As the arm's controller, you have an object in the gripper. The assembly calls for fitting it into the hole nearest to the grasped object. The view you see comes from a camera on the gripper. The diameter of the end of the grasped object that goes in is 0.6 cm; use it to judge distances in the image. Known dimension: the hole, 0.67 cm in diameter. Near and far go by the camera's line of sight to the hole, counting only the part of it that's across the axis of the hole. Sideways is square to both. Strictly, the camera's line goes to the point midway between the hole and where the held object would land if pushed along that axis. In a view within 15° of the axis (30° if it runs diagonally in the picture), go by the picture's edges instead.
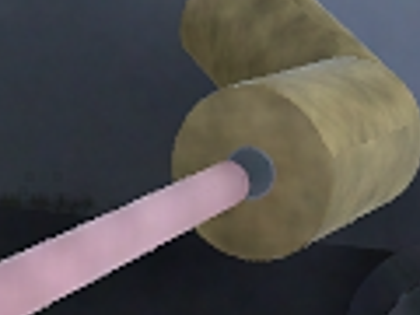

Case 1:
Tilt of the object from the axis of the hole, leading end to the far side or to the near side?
Far side
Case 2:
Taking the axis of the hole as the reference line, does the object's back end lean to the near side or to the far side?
Near side
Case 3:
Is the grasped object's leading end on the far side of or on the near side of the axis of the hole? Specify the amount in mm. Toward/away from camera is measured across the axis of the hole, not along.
3.2 mm to the far side
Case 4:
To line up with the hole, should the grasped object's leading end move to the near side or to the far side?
Near side
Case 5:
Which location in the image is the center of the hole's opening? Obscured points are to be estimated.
x=249, y=172
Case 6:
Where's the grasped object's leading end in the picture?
x=228, y=183
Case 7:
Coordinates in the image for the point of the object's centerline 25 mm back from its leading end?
x=160, y=216
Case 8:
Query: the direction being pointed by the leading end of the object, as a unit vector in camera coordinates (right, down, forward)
[0.35, -0.02, 0.94]
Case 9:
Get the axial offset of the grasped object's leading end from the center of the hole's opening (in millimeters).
0.6
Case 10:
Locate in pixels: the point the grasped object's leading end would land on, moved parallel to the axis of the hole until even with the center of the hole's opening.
x=230, y=182
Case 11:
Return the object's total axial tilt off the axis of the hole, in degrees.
6
